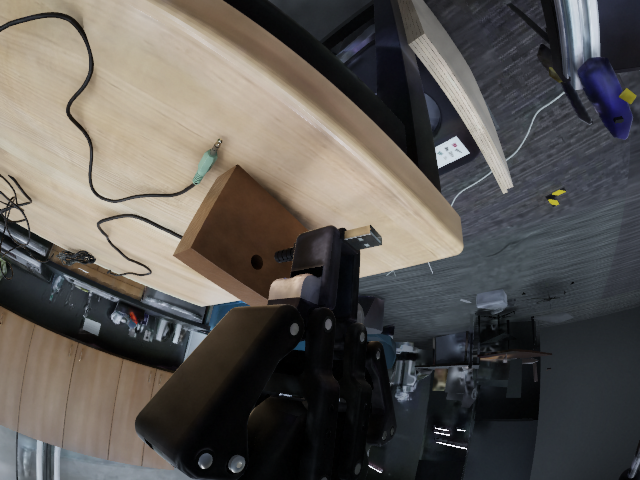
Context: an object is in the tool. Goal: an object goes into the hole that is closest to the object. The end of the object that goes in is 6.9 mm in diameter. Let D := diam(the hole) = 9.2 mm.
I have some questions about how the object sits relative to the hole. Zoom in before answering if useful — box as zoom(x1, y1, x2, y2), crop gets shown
zoom(210, 210, 310, 310)
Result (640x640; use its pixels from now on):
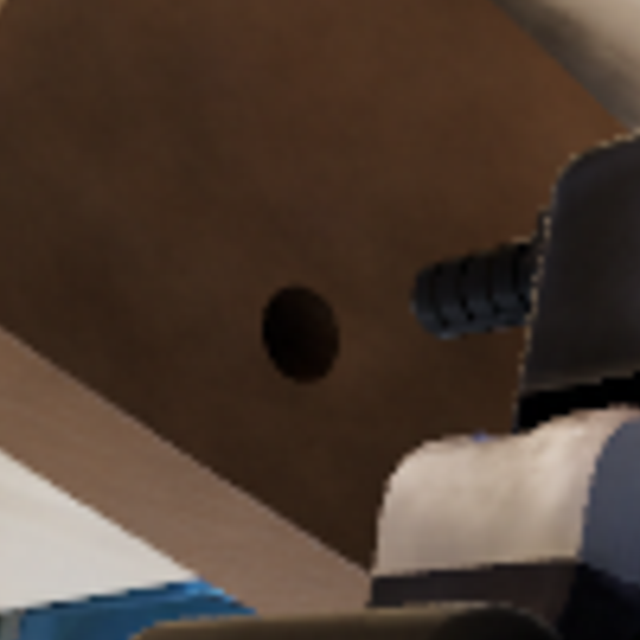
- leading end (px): (434, 302)
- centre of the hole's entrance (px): (301, 334)
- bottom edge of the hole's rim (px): (312, 382)
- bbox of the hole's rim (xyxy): [262, 285, 339, 382]
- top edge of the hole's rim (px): (290, 285)
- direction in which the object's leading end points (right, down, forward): [-0.82, 0.20, 0.54]
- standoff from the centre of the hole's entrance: 21.5 mm
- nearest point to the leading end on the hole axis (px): (459, 298)
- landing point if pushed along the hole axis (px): (276, 337)
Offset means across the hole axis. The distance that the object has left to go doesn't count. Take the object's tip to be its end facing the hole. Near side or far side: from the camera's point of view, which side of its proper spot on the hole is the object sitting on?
Near side
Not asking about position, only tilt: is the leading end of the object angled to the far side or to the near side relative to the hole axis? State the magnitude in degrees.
4.5 deg to the near side
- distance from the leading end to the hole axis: 3.0 mm
